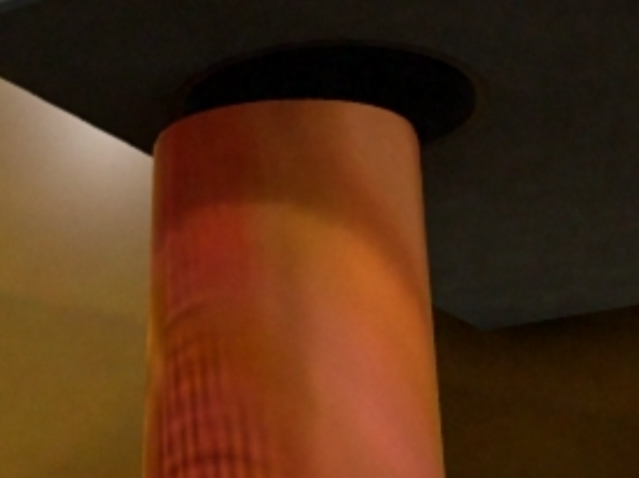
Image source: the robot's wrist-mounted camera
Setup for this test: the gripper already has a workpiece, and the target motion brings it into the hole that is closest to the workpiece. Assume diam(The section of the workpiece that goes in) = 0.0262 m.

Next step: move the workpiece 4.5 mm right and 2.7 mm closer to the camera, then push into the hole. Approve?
No. Tilt the workpiece's rear end 5 degrees closer to the camera, pivoting on its leading end. Then make that move, and guide it straight in.
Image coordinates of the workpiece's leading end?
(285, 140)
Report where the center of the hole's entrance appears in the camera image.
(330, 109)
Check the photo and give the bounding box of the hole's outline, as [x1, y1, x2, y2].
[183, 45, 477, 162]
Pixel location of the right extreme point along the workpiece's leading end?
(417, 134)
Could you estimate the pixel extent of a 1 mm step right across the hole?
10.2
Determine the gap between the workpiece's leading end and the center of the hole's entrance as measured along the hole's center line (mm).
1.9 mm
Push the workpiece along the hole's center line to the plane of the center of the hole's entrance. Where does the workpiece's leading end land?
(285, 121)
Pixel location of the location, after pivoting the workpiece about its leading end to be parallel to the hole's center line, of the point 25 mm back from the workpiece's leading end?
(291, 417)
